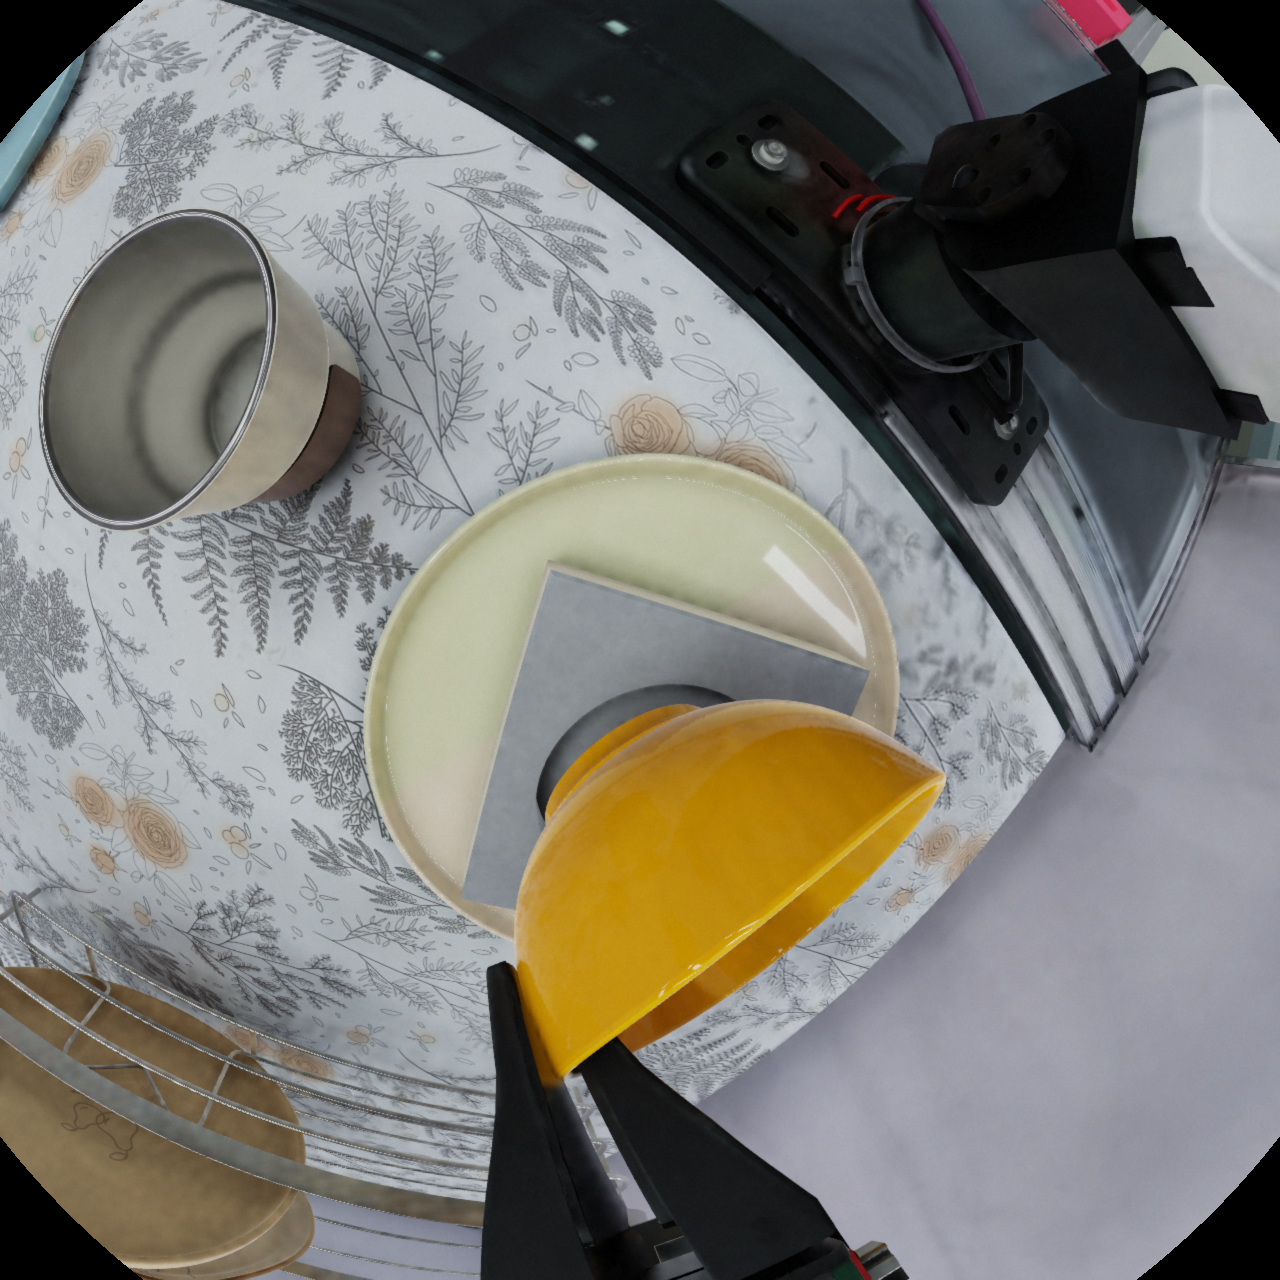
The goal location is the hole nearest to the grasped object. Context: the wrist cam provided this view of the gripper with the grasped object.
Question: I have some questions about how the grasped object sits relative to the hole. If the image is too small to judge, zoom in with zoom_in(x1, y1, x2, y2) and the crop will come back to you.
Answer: zoom_in(220, 400, 850, 1030)
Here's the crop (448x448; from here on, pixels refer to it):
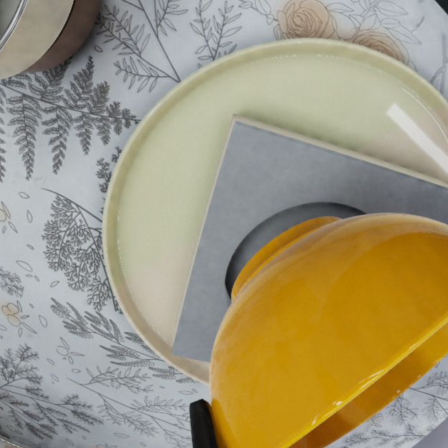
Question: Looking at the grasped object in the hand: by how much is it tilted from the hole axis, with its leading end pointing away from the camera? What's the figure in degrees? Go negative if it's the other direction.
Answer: -32
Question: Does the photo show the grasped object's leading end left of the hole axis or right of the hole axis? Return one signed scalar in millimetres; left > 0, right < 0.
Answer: 5.6
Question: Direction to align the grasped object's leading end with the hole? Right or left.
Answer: Right
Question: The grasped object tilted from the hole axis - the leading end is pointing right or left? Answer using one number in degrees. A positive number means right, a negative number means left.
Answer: -14
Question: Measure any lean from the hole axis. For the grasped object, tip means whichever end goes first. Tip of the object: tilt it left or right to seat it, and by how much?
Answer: Right by 14°
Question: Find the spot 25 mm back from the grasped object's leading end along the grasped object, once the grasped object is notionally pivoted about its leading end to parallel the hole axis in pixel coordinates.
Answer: (307, 305)
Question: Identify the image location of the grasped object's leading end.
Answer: (293, 269)
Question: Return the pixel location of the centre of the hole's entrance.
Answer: (314, 286)
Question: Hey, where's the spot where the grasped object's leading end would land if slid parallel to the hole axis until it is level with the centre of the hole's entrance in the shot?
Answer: (282, 239)
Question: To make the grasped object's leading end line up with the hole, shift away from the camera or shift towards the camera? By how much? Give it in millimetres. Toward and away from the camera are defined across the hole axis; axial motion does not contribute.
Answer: 29.2 mm away
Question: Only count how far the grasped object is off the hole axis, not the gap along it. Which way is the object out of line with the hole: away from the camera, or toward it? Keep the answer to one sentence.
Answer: It is out of line toward the camera.
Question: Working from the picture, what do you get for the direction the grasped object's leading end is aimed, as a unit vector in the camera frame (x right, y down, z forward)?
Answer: [-0.55, -0.58, 0.60]
